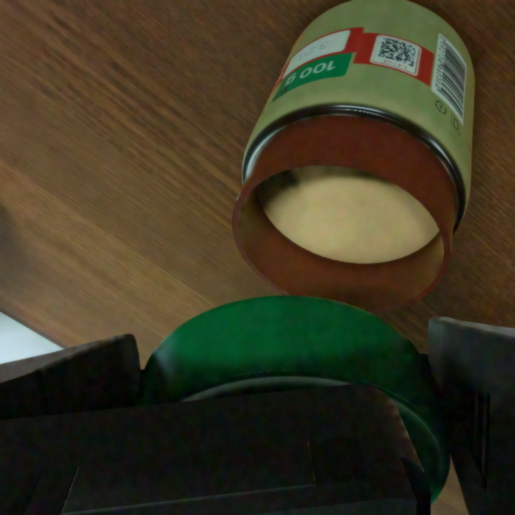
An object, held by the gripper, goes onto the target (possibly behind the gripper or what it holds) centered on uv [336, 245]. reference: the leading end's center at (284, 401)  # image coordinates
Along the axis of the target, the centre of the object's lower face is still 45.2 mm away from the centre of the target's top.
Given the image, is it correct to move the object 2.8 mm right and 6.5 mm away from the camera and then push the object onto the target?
Not yet. That move goes the wrong way. Swing the object's back end 13 degrees left and 13 degrees away from the camera, pivoting on its leading end. Move the object 2.8 mm right and 6.5 mm towards the camera. Then slide it straight on.
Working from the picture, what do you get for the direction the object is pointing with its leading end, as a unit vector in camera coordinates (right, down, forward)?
[0.01, -0.62, 0.78]
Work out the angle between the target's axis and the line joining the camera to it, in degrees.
48 degrees
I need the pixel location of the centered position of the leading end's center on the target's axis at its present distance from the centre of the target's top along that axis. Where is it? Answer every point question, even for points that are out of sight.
(299, 391)
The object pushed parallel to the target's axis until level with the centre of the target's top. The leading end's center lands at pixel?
(322, 258)
